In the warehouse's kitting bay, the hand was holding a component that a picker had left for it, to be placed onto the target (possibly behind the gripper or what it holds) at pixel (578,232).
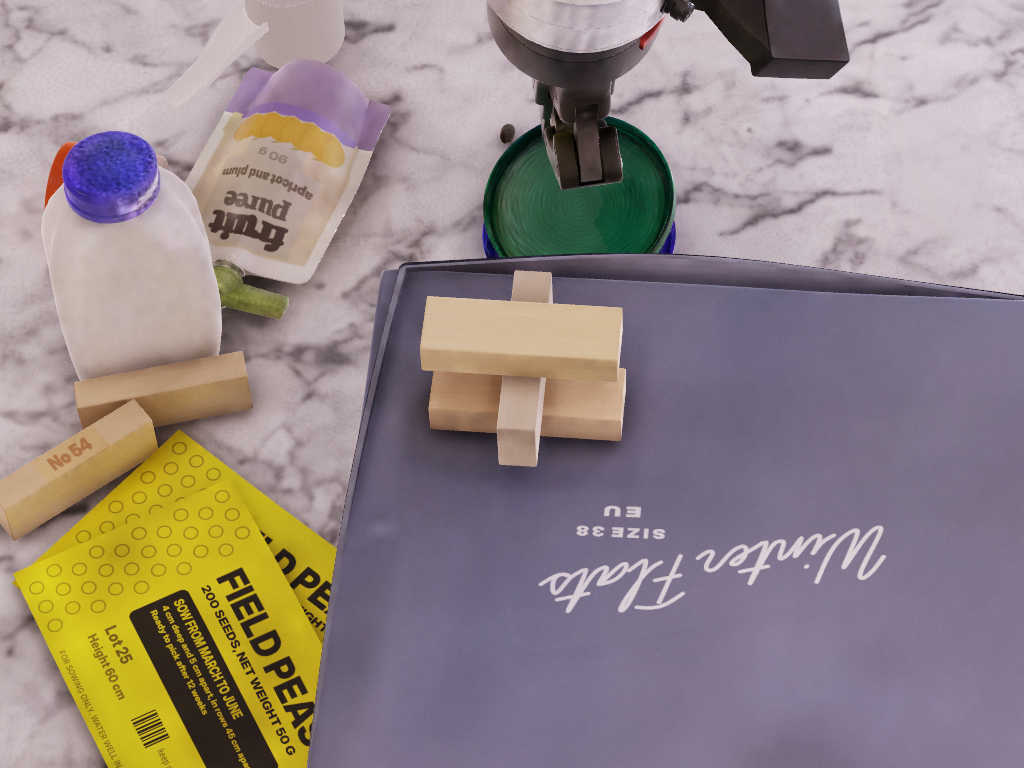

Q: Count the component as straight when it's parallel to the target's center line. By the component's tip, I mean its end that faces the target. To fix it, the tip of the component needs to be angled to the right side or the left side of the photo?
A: It needs to be angled to the left side.
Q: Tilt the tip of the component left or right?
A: Left
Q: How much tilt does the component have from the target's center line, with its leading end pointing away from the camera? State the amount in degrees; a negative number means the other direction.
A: 14
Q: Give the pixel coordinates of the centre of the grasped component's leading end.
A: [581, 206]
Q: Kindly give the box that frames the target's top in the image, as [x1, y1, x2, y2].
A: [483, 158, 674, 310]
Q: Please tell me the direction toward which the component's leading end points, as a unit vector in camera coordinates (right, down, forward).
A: [0.25, 0.33, 0.91]
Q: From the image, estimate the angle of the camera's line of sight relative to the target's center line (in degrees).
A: 38°
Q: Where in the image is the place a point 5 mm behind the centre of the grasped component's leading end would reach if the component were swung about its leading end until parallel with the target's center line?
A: [581, 199]
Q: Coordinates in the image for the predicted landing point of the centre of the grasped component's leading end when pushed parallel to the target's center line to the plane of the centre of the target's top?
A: [581, 232]
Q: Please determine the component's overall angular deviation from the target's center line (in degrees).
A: 19°
